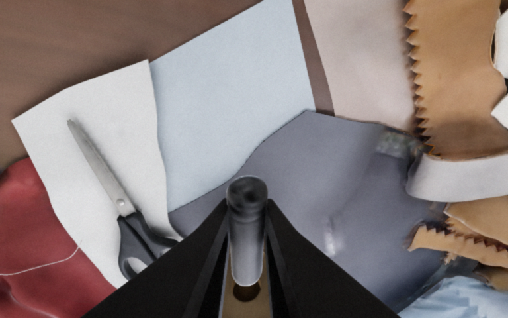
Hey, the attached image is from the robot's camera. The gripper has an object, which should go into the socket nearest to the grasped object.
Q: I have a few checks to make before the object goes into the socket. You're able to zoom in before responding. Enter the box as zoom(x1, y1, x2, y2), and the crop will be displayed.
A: zoom(170, 158, 330, 318)
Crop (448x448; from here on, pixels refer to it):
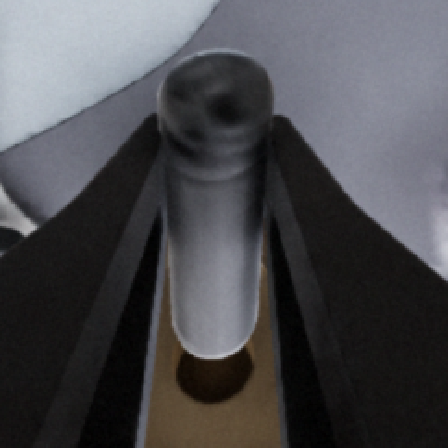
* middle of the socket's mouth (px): (212, 357)
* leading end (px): (213, 327)
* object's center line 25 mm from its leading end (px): (213, 238)
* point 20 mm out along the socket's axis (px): (209, 328)
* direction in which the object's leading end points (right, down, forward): [-0.01, 0.86, 0.51]
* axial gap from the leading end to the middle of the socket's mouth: 32 mm
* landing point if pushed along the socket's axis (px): (218, 374)
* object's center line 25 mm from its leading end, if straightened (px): (208, 277)
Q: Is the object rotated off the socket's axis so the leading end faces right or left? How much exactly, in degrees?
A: left, 3.4 degrees
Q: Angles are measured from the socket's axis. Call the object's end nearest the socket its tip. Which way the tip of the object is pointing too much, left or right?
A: It points too much to the left.
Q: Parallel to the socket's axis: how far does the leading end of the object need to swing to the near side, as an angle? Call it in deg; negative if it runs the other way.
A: -16.0
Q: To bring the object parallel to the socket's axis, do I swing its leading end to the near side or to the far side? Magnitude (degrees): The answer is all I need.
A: far side, 16.0 degrees
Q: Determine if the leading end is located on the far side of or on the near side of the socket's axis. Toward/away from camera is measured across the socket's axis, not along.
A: near side
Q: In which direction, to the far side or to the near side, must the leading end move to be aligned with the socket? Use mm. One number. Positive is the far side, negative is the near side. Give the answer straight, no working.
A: +4
